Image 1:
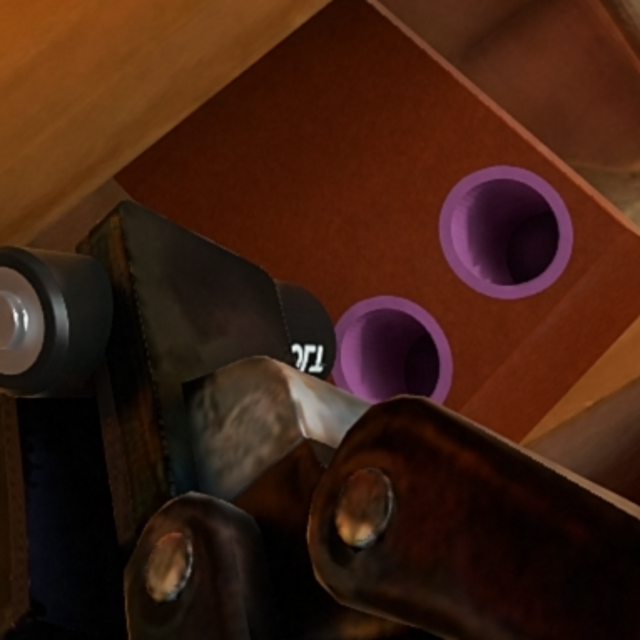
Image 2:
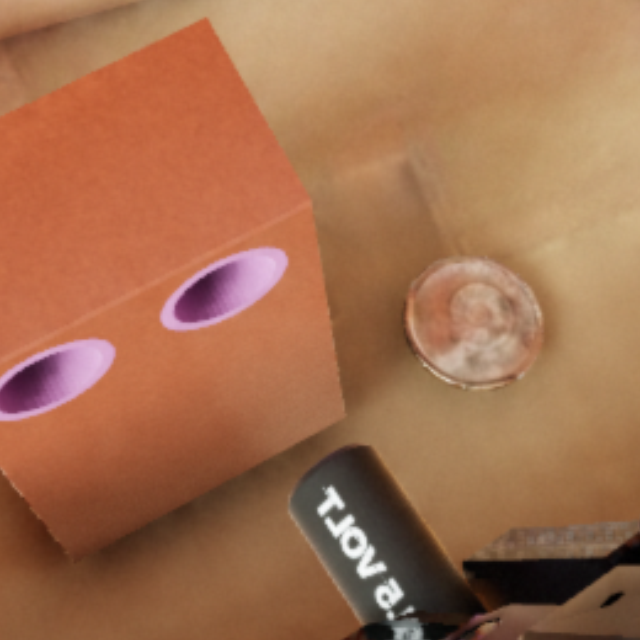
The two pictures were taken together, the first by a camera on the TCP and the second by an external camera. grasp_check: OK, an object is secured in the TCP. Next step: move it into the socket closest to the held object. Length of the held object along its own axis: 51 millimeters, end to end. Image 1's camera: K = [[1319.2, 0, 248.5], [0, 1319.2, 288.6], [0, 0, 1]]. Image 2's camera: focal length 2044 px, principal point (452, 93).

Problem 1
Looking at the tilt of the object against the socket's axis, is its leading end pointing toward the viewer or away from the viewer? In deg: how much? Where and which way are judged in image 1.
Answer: toward, 1°

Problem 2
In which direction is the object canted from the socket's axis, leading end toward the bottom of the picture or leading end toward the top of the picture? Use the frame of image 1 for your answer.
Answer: up

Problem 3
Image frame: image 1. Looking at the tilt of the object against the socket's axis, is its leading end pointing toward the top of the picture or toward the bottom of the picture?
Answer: up

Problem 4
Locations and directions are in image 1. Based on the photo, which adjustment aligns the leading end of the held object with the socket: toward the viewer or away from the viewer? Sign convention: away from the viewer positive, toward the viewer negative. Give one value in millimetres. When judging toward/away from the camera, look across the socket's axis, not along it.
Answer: 0
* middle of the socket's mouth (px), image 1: (389, 360)
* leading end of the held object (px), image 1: (292, 337)
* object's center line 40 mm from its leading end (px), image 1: (65, 327)
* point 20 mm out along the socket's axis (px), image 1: (318, 342)
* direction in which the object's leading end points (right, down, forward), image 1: [0.57, 0.05, 0.82]
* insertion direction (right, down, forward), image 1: [0.53, 0.16, 0.83]
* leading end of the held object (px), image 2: (326, 472)
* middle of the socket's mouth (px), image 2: (224, 289)
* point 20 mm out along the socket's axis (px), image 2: (301, 430)
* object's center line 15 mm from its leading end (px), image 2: (400, 576)
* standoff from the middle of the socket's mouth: 26 mm
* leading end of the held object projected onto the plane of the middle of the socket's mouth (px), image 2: (227, 288)
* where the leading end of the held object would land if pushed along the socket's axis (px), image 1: (387, 362)
